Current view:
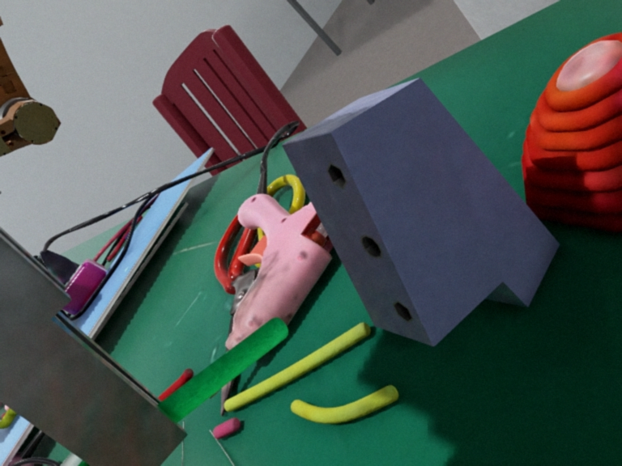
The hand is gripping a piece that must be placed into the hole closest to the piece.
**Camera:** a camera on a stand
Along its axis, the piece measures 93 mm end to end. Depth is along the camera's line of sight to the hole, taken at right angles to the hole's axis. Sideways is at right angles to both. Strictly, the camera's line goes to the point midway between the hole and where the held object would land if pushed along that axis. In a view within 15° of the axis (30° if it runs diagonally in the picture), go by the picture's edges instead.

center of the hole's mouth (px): (371, 247)
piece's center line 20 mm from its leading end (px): (221, 372)
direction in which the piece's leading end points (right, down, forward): [0.75, -0.53, 0.41]
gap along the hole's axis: 34.5 mm
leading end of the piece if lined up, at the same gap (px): (279, 317)
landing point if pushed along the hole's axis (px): (374, 253)

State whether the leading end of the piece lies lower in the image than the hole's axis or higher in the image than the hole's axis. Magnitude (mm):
2.0 mm lower
